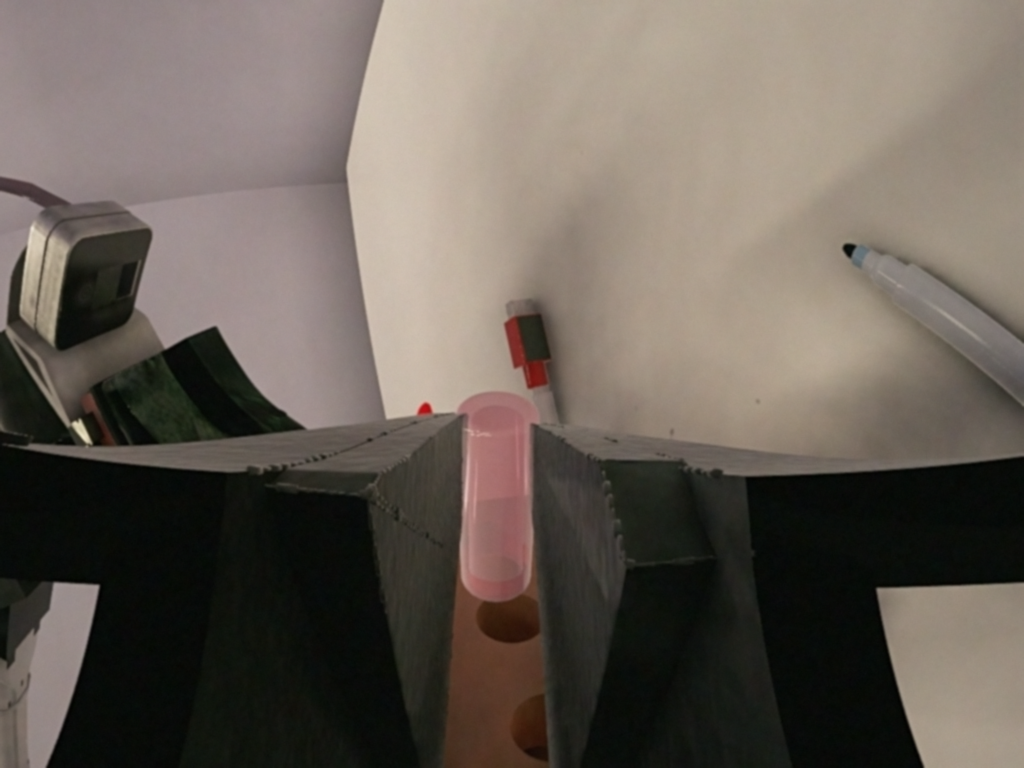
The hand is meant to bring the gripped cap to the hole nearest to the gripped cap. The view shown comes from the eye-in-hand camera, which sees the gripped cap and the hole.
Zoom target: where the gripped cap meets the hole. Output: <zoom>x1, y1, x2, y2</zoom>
<zoom>350, 360, 730, 740</zoom>
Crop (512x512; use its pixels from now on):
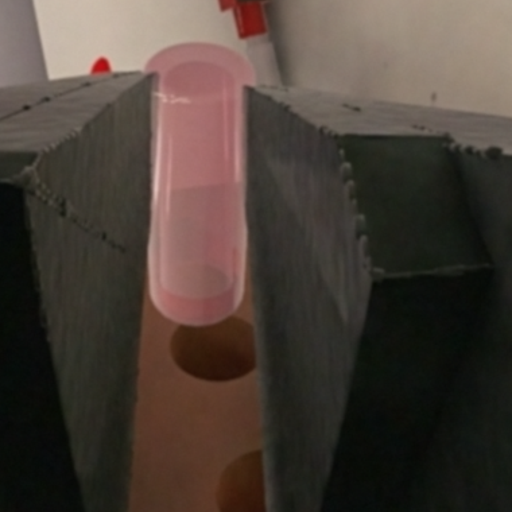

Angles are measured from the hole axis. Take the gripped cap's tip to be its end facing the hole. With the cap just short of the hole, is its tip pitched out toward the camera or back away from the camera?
Back away from the camera

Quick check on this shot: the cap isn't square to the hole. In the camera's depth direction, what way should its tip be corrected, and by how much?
Toward the camera, 7°

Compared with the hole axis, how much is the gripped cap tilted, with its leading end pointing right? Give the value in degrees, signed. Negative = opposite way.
0

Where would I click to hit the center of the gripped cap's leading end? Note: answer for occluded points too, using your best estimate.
(196, 289)

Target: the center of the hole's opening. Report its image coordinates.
(216, 346)

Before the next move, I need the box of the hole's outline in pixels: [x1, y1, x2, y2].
[169, 313, 264, 381]

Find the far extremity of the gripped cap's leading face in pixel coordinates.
(198, 255)

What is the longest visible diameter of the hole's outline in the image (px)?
95 px

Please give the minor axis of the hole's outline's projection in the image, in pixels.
68 px

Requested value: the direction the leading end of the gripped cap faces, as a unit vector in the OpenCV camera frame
[-0.03, 0.88, 0.48]

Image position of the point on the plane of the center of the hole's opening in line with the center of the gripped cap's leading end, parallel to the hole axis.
(195, 346)

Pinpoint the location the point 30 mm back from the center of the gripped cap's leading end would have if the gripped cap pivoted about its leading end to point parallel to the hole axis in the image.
(199, 112)
